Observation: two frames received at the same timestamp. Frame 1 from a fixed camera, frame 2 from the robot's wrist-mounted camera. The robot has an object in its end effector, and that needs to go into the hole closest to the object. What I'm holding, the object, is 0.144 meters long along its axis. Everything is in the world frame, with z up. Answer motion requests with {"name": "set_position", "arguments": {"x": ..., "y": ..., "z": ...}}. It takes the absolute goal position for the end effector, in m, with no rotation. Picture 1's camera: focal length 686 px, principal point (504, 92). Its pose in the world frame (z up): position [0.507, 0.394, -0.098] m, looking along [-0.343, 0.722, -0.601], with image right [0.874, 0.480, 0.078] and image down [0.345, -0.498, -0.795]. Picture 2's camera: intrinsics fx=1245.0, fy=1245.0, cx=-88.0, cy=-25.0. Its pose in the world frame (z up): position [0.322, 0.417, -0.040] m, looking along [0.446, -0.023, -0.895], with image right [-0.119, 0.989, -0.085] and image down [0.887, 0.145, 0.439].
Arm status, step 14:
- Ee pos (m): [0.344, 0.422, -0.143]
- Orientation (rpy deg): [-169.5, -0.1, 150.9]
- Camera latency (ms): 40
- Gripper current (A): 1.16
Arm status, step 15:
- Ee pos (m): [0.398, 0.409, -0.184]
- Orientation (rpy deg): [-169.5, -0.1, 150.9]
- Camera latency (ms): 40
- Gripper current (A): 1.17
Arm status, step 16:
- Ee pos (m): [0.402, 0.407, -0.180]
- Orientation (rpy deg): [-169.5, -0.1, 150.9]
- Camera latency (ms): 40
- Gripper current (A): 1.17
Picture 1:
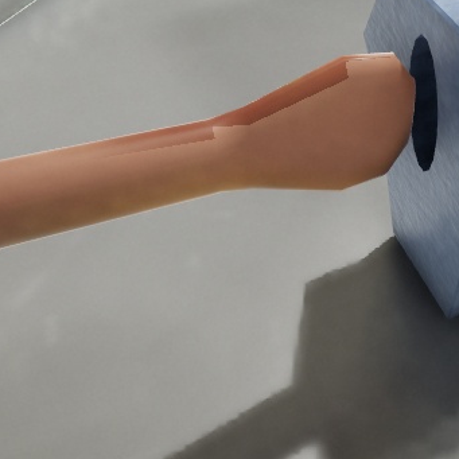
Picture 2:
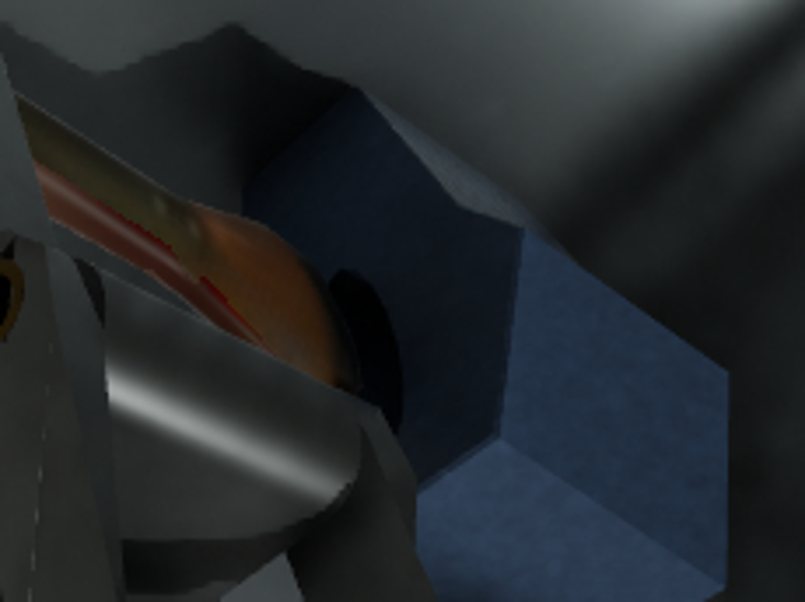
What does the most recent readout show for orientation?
[-169.5, -0.1, 150.9]
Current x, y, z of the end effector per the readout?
[0.402, 0.407, -0.180]
